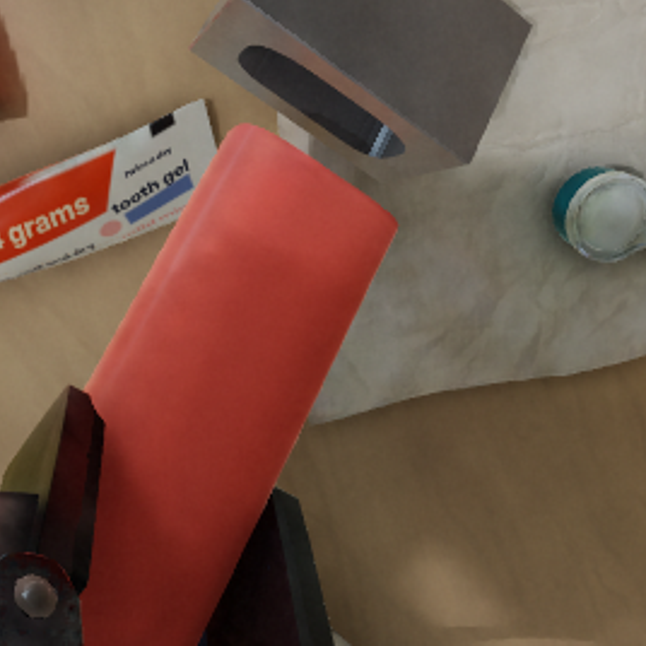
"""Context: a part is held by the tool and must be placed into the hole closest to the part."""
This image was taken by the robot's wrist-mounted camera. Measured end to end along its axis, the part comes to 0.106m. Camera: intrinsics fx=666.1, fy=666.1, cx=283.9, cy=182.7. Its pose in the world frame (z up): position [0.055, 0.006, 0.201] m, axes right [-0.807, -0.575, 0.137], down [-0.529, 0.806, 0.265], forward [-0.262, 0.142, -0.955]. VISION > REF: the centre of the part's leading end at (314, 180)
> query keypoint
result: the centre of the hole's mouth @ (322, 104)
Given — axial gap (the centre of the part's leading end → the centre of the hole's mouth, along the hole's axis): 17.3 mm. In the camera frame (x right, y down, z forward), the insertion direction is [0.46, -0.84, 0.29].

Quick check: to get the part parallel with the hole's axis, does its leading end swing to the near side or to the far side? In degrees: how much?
near side, 7 deg
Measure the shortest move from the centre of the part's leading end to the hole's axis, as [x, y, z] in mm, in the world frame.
[5.6, 1.5, -3.1]
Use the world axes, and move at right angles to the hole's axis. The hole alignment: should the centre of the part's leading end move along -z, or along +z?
-z
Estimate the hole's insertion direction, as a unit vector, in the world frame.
[0.00, -0.90, -0.44]
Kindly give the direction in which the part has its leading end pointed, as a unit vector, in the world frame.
[-0.03, -0.84, -0.54]
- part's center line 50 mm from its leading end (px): (201, 398)
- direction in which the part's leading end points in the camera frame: [0.43, -0.80, 0.41]
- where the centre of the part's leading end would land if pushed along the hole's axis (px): (349, 115)
